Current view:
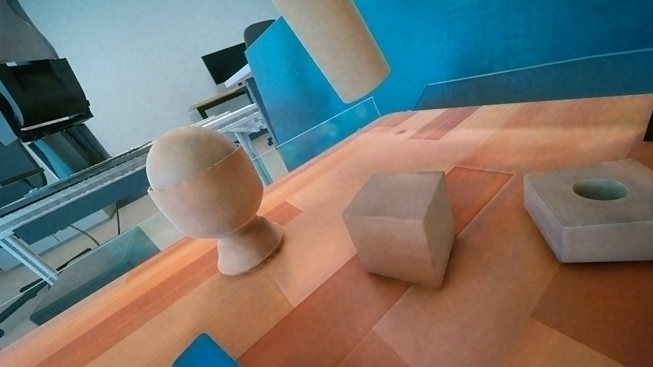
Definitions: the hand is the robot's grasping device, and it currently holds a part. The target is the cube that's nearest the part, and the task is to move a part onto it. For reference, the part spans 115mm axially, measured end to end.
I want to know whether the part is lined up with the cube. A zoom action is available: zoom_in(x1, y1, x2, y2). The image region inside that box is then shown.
zoom_in(260, 0, 590, 330)
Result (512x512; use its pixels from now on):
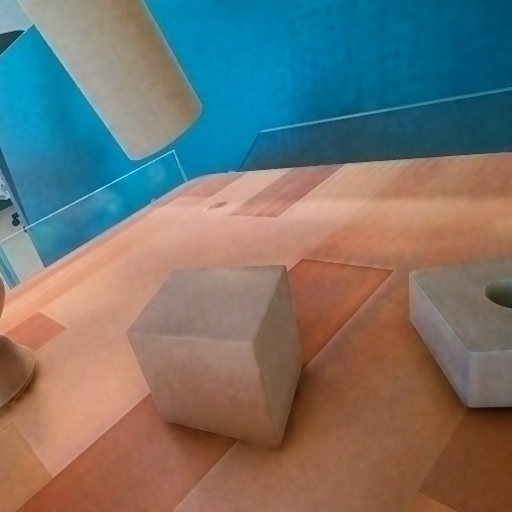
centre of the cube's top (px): (204, 298)
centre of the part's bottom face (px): (164, 133)
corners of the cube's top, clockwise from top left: (173, 268), (287, 263), (253, 344), (123, 332)
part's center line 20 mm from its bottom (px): (98, 27)
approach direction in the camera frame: [0.36, 0.83, 0.42]
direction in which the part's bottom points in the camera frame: [0.60, 0.65, 0.47]
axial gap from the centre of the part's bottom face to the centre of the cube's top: 37.5 mm
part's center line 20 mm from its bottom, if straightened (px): (128, 8)
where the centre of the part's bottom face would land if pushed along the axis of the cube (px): (213, 300)
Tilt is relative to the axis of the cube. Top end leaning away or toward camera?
toward
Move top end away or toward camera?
away
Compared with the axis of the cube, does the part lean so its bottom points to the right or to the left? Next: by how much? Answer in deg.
right, 15°
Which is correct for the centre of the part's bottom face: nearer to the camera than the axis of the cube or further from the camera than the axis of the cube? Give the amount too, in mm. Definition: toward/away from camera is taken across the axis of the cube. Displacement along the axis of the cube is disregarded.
nearer, 2.0 mm
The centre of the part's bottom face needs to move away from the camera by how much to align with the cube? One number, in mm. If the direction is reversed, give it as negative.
2.0
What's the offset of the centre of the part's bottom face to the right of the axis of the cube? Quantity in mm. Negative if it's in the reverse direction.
1.6
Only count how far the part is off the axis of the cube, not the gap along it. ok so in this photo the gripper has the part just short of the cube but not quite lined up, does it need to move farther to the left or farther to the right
farther to the left
